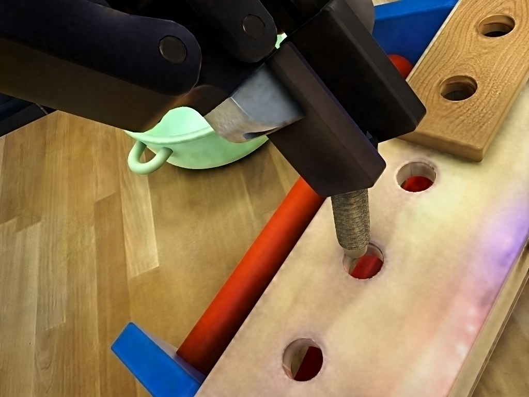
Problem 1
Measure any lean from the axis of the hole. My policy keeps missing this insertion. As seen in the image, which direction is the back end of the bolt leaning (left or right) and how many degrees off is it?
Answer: Right, 8 degrees
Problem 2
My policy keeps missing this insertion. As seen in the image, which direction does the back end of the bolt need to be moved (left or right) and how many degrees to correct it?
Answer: Left, 8 degrees
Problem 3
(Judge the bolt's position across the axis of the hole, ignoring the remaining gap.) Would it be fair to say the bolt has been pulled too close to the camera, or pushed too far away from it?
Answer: pushed
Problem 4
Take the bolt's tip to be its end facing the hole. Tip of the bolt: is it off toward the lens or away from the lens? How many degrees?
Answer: Toward the lens, 6°
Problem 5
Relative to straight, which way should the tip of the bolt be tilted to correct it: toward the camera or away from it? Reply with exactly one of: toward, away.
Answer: away
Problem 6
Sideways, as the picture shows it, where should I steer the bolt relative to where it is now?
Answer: Further right
